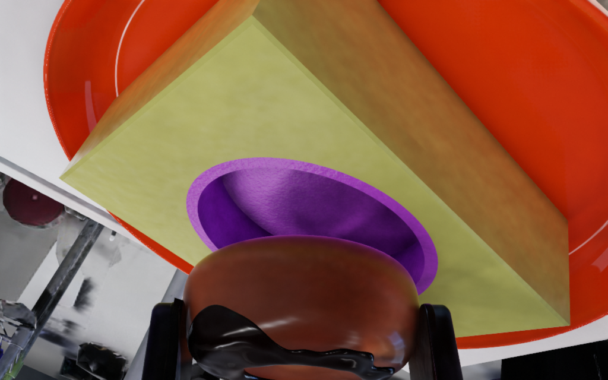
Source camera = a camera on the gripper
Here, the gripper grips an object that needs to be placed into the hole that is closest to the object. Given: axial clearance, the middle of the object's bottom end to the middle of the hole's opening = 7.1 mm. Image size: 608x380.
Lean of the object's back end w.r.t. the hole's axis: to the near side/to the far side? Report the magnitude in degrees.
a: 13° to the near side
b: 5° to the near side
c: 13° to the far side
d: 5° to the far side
d

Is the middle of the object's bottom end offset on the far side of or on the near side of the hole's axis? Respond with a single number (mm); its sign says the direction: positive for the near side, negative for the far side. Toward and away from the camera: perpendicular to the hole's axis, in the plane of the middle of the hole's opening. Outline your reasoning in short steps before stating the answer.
Leading end at (301, 273), hole at (307, 246)
Gap along the axis ≈ 7.1 mm
Pushed straight in, it lands at (308, 251)
Its miss has a component of 4.5 px to the far side
Scale that way ≈ 1.77 px/mm
Offset = 4.5 / 1.77 = 2.5 mm
=> -2.5

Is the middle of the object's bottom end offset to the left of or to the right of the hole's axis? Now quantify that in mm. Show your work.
Leading end at (301, 273), hole at (307, 246)
Gap along the axis ≈ 7.1 mm
Pushed straight in, it lands at (308, 251)
Its miss has a component of 2.9 px right
Scale that way ≈ 3.59 px/mm
Offset = 2.9 / 3.59 = 0.8 mm
=> Right, 0.8 mm

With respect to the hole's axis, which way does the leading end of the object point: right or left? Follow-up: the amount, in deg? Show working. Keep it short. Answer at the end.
Leading end at (301, 273)
20 mm back along its center line: (300, 347)
If it were straight, that would be at (280, 341)
The difference has a component of 21.0 px right
At about 3.96 px/mm, that's 21.0 / 3.96 = 5.3 mm
Its back end leans asin(5.3 / 20) = 15° that way, so its leading end points left
=> Left, 15°
